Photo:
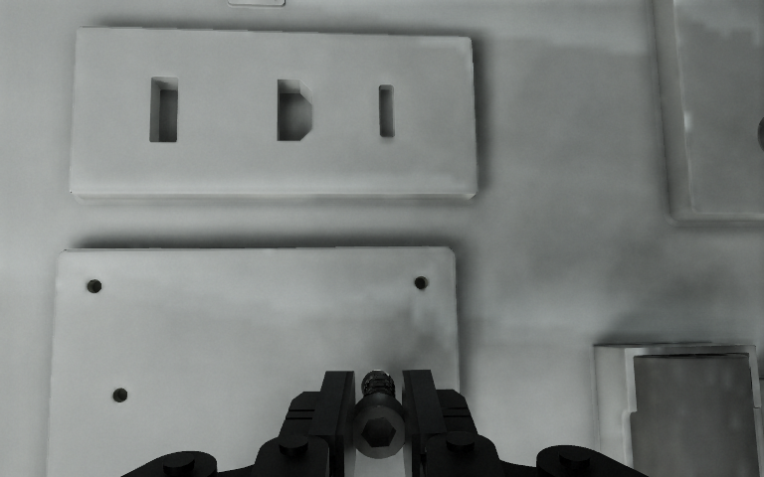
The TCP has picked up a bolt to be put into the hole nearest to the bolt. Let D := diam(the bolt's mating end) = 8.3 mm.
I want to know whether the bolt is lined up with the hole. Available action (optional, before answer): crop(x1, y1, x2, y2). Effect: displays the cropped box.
crop(330, 340, 430, 440)
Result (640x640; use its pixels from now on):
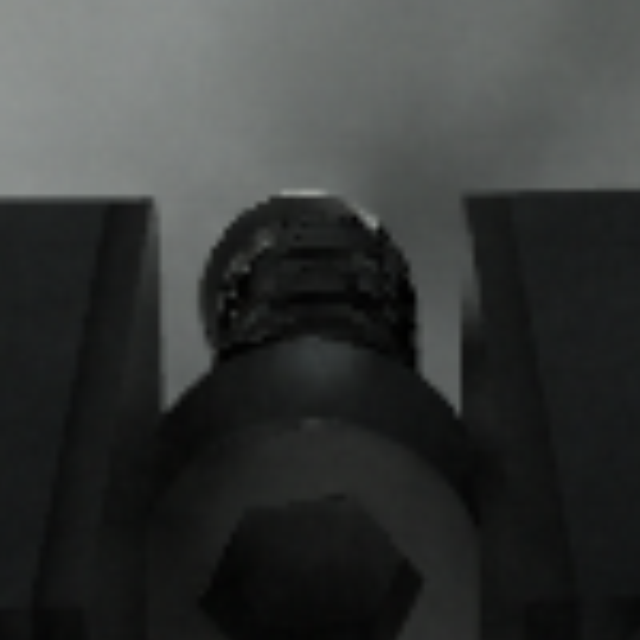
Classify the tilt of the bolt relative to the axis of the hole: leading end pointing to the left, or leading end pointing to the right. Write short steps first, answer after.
Leading end at (318, 302)
20 mm back along its center line: (312, 497)
If it were straight, that would be at (373, 350)
The difference has a component of 58.0 px to the left
At about 26.82 px/mm, that's 58.0 / 26.82 = 2.2 mm
Its tail end leans asin(2.2 / 20) = 6° that way, so its leading end points to the right
Answer: right
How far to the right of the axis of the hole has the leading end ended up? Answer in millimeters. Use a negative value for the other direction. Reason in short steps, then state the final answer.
Leading end at (318, 302), hole at (304, 297)
Gap along the axis ≈ 6.5 mm
Pushed straight in, it lands at (303, 289)
Its miss has a component of 1.6 px to the left
Scale that way ≈ 22.93 px/mm
Offset = 1.6 / 22.93 = 0.1 mm
Answer: -0.1
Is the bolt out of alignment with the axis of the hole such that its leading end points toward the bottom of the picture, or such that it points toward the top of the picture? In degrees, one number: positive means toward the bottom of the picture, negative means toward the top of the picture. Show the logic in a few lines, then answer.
Leading end at (318, 302)
20 mm back along its center line: (312, 497)
If it were straight, that would be at (373, 350)
The difference has a component of 149.1 px toward the bottom of the picture
At about 27.42 px/mm, that's 149.1 / 27.42 = 5.4 mm
Its tail end leans asin(5.4 / 20) = 16° that way, so its leading end points toward the top of the picture
Answer: -16
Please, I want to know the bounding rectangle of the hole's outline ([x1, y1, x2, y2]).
[201, 194, 406, 402]
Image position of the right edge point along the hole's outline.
(406, 297)
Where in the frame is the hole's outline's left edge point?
(201, 298)
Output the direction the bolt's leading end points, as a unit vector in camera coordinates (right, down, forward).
[0.01, -0.13, 0.99]
